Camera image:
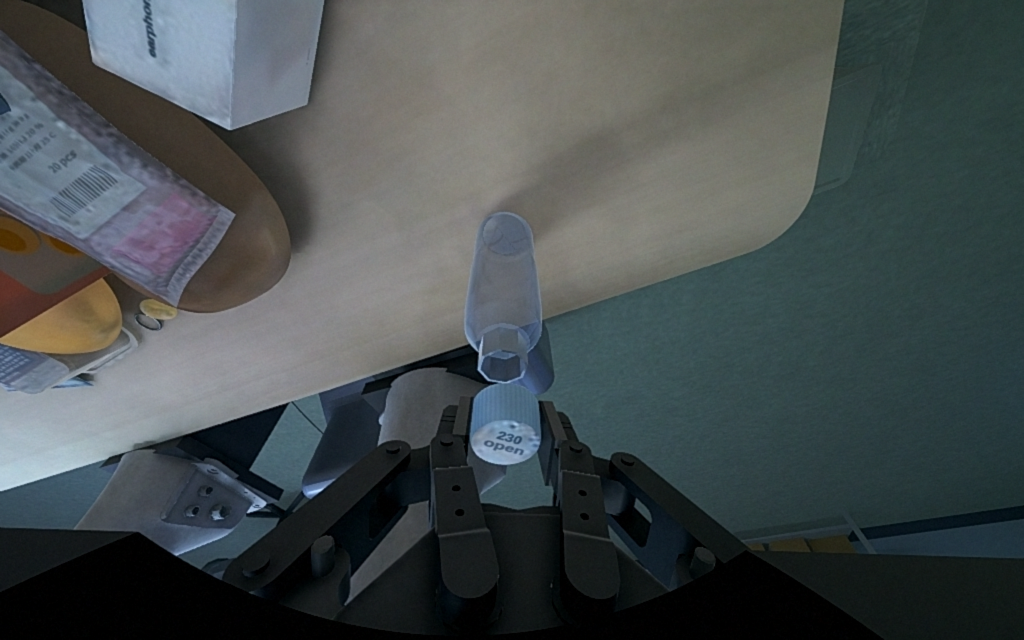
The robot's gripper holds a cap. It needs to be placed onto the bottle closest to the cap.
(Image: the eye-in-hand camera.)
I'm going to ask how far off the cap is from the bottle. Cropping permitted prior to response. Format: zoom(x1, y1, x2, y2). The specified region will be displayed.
zoom(440, 280, 620, 460)
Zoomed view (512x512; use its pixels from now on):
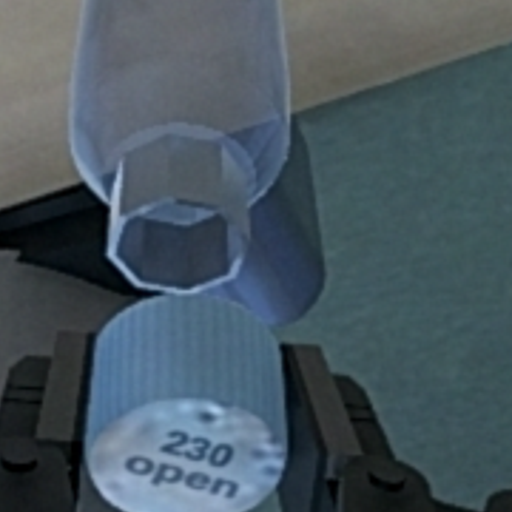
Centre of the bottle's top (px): (178, 248)
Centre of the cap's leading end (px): (185, 360)
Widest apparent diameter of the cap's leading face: 189 px
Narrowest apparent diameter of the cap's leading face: 134 px
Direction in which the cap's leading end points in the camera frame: [-0.02, -0.54, 0.84]
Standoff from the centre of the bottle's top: 0.025 m
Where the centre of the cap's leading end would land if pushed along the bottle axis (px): (186, 256)

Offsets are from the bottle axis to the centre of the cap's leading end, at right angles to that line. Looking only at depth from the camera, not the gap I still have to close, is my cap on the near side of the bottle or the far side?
It's on the far side.

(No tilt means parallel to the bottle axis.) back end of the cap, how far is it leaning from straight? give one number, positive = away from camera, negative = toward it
-7.0°
